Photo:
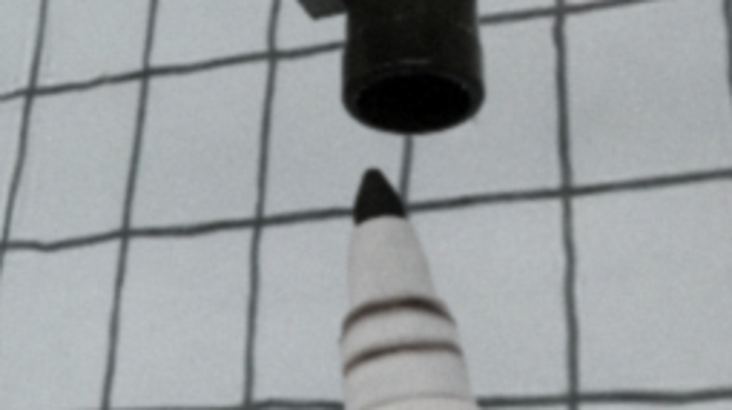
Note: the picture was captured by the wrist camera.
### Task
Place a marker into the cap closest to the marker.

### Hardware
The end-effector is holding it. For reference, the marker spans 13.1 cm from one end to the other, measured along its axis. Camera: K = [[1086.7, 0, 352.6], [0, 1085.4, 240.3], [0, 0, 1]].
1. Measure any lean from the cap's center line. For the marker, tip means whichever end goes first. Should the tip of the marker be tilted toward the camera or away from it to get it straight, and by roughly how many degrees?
Toward the camera, 9°
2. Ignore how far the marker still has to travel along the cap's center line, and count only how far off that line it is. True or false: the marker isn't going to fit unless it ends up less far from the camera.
False
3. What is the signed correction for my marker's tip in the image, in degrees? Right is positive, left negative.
8°
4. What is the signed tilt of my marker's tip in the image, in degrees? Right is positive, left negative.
-8°
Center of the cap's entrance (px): [413, 103]
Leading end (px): [372, 171]
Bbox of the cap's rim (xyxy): [356, 73, 470, 130]
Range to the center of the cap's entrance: 12.3 cm
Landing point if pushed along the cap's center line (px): [371, 90]
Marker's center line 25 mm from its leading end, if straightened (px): [372, 402]
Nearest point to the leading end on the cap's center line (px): [414, 183]
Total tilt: 12°
